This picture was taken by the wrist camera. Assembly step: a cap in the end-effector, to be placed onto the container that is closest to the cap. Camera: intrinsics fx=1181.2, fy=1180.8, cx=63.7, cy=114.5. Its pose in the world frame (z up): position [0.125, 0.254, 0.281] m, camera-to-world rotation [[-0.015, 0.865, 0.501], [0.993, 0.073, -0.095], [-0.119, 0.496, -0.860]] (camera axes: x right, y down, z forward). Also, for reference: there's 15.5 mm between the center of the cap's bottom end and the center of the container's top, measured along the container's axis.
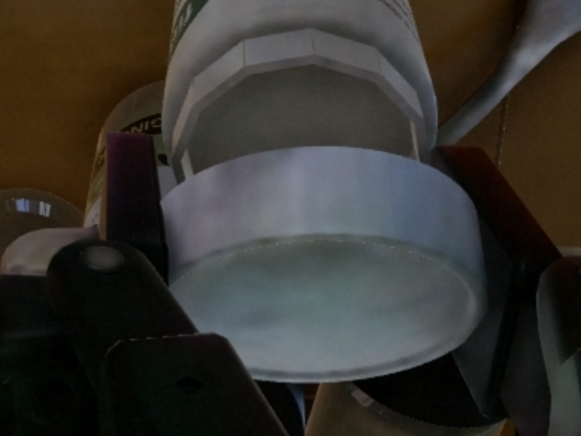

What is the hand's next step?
Tilt the cap's back end 25° toward the camera, pivoting on its leading end. Then guide it straight on.

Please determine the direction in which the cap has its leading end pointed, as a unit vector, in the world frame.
[-0.42, -0.06, -0.91]

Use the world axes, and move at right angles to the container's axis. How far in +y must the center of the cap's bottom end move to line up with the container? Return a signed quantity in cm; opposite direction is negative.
0.0

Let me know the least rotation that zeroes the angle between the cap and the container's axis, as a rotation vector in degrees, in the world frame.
[4, -25, 0]

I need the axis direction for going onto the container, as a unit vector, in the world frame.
[0.00, 0.00, -1.00]

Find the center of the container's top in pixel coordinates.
(301, 168)

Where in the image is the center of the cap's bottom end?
(308, 234)

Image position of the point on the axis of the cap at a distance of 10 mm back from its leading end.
(314, 304)

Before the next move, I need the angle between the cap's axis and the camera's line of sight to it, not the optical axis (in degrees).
60

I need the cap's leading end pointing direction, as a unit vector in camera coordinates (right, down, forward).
[0.05, -0.81, 0.58]

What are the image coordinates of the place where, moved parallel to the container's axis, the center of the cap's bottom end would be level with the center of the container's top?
(301, 169)

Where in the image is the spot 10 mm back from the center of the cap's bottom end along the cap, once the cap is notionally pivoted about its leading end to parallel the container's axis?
(313, 281)
